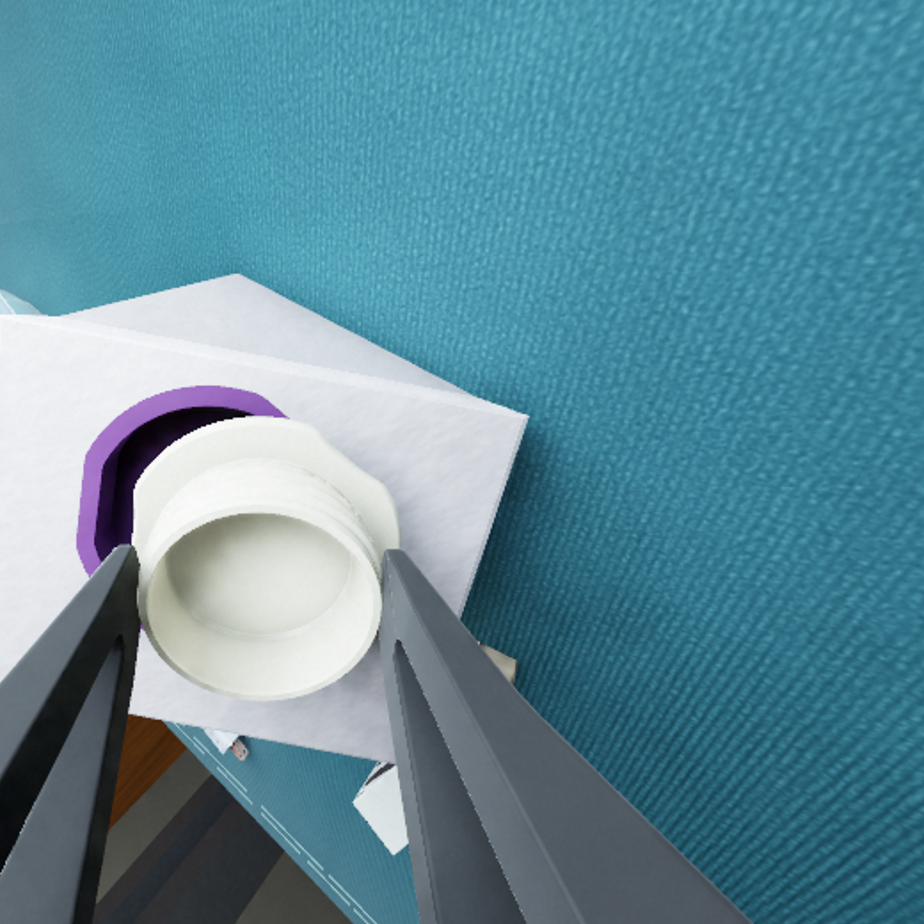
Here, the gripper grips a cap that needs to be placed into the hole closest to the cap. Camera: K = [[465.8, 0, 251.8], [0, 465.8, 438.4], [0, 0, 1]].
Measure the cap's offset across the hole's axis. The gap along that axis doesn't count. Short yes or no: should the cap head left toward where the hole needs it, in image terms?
Yes
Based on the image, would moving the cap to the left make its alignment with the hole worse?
No
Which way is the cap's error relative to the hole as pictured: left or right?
Right
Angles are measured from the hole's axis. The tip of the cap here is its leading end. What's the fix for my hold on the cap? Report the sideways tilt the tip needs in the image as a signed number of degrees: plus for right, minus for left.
2°
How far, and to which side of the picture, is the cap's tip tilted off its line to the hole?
2° to the left
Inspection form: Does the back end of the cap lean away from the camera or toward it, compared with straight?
The back end leans 7° away from the camera.
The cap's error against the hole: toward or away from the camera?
Toward
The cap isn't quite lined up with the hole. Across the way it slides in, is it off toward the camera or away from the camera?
toward
